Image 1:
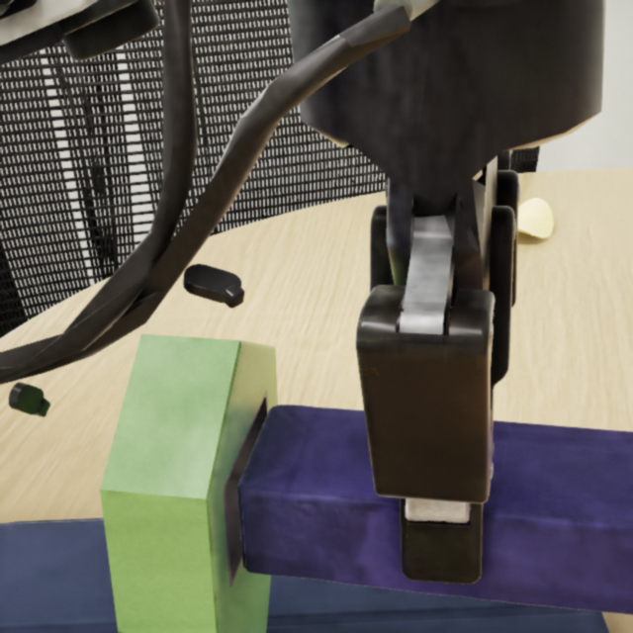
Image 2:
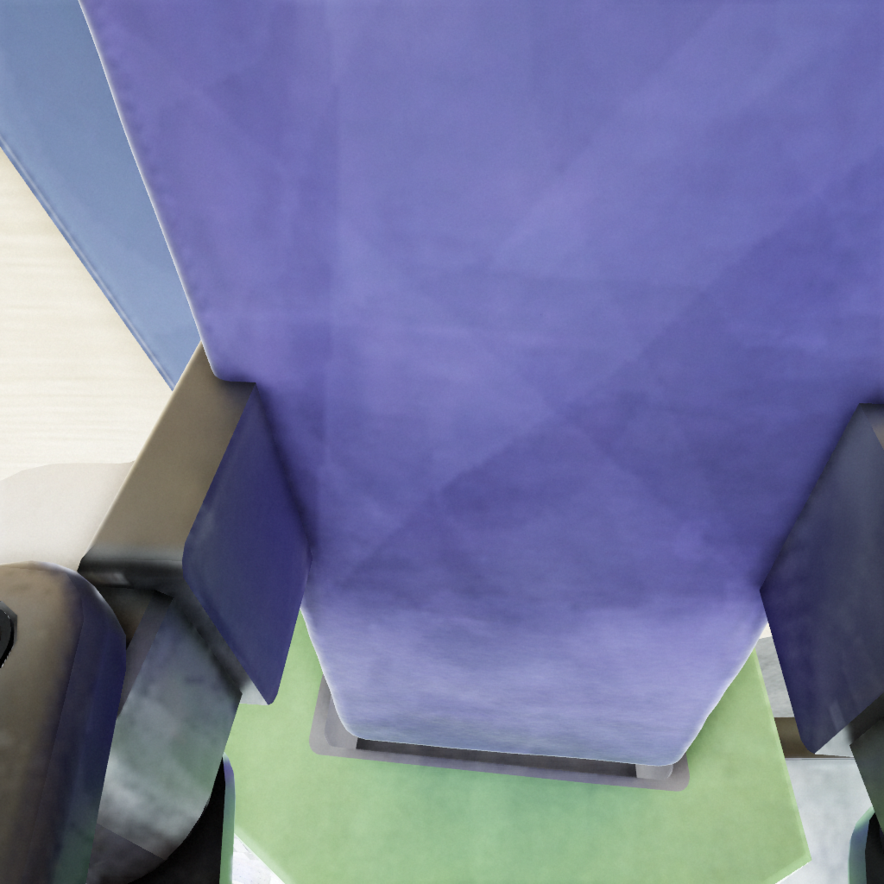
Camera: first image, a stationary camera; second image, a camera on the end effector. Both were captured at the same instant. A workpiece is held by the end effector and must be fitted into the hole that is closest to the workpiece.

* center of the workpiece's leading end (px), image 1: (254, 483)
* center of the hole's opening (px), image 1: (249, 483)
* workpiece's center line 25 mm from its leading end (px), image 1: (335, 491)
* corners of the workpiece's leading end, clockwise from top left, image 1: (269, 404), (272, 480), (238, 569), (233, 487)
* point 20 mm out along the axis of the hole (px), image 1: (314, 489)
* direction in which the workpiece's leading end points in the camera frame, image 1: [-0.98, -0.07, 0.18]
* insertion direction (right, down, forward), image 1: [-0.98, -0.06, 0.17]
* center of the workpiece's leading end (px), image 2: (508, 662)
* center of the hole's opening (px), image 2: (496, 658)
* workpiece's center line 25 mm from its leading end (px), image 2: (515, 575)
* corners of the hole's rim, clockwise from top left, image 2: (361, 565), (646, 582), (675, 781), (318, 747)
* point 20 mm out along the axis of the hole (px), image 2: (498, 592)
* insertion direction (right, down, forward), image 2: [0.05, 0.72, 0.69]
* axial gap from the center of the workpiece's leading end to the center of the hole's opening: 2.1 mm
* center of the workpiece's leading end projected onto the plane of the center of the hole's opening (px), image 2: (508, 668)
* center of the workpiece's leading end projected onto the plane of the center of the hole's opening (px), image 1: (247, 483)
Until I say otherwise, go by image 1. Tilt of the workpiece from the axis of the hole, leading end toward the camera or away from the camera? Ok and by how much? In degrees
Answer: 1° away
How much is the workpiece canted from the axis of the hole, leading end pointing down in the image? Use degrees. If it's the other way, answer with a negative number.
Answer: 0
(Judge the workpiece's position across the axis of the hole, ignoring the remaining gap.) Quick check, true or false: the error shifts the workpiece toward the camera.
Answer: True
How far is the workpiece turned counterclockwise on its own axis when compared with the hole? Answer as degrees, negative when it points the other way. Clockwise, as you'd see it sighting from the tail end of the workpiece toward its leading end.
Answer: 0
